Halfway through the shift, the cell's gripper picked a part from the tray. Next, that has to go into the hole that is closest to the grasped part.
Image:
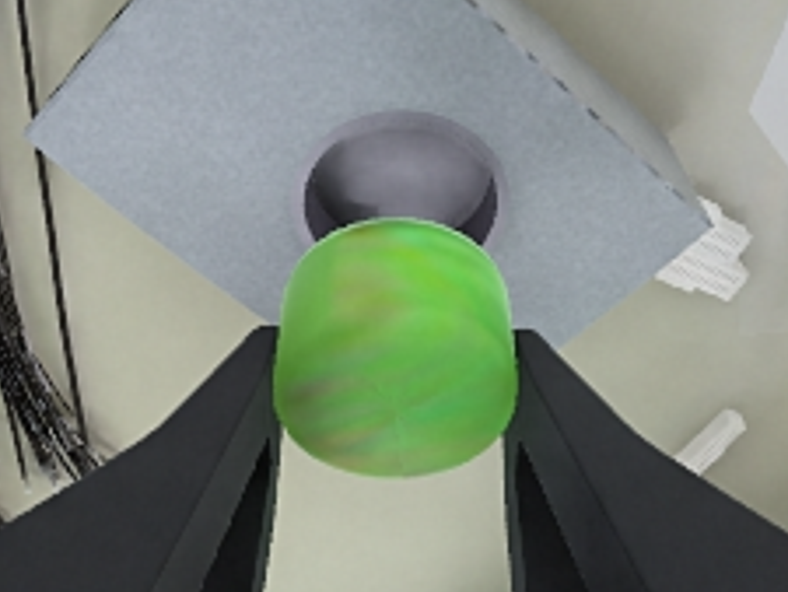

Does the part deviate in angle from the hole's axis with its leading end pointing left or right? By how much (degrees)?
0°
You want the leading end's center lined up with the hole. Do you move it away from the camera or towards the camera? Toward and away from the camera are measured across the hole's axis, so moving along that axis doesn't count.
Away
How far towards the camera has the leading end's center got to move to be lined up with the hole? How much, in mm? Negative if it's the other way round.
-2.0
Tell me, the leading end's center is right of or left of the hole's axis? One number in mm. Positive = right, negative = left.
-0.7
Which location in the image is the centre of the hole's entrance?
(400, 207)
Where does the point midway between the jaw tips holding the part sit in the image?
(394, 364)
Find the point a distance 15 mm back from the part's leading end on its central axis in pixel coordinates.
(394, 384)
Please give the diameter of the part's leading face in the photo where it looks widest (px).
223 px
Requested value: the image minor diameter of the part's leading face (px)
166 px
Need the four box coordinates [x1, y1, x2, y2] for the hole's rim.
[304, 121, 497, 283]
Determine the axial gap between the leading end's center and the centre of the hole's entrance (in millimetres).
27.7 mm
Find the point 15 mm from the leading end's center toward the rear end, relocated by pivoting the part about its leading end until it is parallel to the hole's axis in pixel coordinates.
(394, 382)
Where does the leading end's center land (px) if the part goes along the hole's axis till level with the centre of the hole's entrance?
(396, 197)
